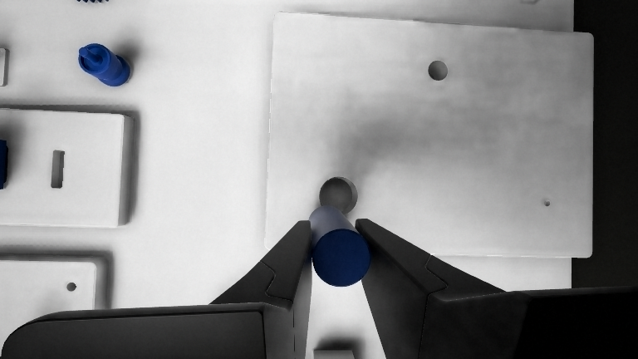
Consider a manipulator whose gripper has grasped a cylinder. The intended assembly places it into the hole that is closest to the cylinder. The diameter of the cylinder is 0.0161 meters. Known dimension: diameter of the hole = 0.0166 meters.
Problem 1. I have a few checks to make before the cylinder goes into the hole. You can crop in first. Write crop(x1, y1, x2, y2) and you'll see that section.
crop(250, 120, 400, 270)
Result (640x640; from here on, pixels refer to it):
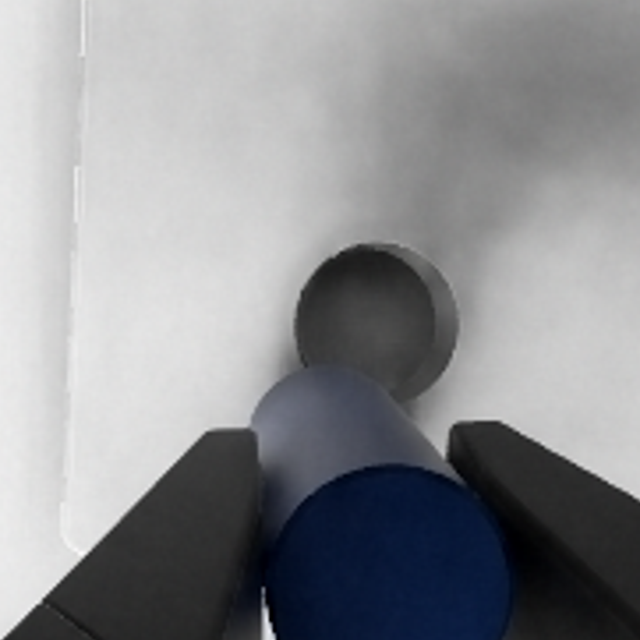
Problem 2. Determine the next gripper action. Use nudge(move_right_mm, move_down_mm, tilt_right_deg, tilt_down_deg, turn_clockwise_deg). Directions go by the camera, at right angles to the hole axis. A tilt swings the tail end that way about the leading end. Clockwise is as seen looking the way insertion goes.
nudge(5.6, -12.0, 0, -5, 0)
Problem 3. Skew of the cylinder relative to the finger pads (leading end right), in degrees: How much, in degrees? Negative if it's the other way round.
0
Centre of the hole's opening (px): (377,324)
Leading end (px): (326,444)
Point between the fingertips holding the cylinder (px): (331,486)
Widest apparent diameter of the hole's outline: 163 px
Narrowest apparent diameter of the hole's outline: 160 px
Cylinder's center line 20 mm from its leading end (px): (345,488)
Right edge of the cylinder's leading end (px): (405,443)
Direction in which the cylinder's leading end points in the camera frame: [-0.06, -0.05, 1.00]
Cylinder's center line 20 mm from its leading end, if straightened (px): (346,469)
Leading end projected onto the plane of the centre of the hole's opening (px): (323,441)
